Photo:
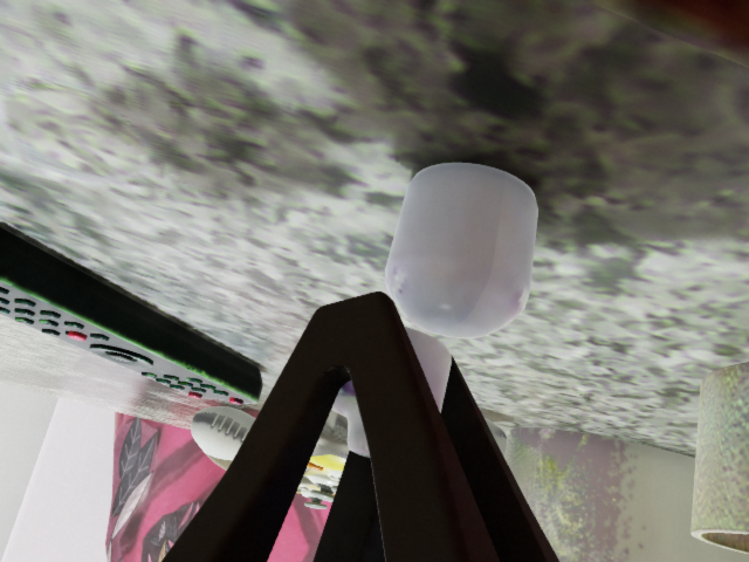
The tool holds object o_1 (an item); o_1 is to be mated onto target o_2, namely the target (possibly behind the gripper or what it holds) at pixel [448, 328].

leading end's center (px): (392, 343)
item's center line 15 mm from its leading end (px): (375, 421)
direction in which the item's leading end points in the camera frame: [0.20, -0.89, 0.41]
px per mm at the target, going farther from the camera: 1.5
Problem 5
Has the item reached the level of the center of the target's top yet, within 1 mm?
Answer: no
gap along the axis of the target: 8 mm
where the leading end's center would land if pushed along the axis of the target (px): (400, 304)
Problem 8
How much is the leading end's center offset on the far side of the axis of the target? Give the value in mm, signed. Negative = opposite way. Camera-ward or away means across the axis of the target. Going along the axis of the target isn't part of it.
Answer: -9
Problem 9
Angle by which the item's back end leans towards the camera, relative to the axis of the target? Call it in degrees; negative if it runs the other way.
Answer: +5
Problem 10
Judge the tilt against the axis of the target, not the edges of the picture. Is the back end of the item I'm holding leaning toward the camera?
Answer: Yes.
